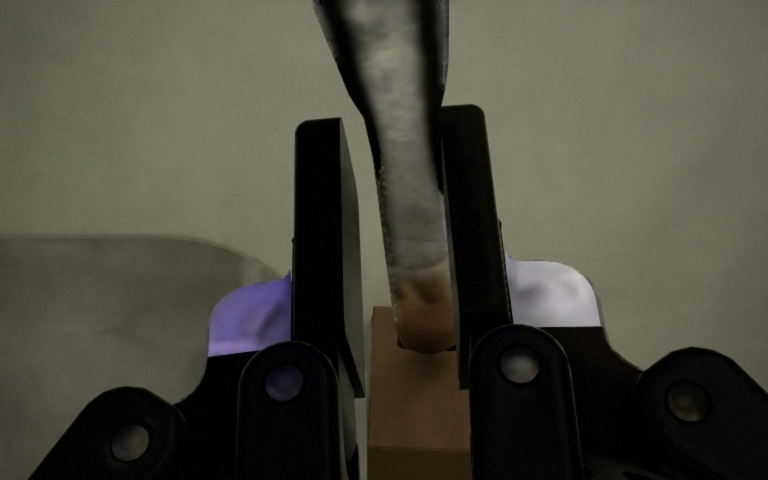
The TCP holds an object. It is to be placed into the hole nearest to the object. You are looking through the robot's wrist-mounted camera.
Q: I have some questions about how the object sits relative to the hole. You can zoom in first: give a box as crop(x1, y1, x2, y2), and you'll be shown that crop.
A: crop(340, 150, 650, 460)
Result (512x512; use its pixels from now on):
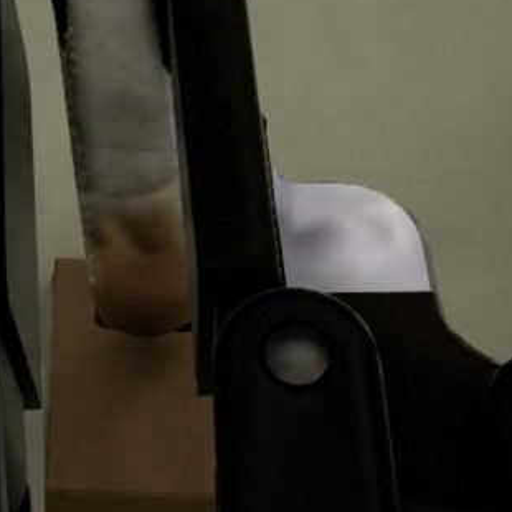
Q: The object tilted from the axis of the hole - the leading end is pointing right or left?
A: right
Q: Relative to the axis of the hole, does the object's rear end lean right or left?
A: left
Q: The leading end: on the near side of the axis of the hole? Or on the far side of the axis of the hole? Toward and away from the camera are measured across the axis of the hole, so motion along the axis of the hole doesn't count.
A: near side
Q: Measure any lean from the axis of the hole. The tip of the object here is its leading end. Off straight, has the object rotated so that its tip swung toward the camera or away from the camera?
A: Away from the camera
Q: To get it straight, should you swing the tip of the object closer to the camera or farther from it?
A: closer
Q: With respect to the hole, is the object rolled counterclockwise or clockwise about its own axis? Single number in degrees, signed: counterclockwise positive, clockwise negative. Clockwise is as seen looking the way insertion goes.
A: +5
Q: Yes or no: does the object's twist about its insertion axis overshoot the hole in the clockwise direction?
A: No
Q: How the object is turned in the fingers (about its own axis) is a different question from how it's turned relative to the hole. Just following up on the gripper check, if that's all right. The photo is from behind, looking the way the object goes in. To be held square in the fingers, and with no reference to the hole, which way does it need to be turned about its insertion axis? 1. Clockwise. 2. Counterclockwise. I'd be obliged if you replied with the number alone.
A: 1
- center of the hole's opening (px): (150, 313)
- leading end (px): (151, 327)
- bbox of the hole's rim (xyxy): [94, 295, 205, 332]
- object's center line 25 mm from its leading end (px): (144, 271)
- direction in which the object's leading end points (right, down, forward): [0.09, 0.42, 0.91]
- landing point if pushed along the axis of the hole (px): (150, 339)
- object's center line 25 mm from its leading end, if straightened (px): (162, 234)
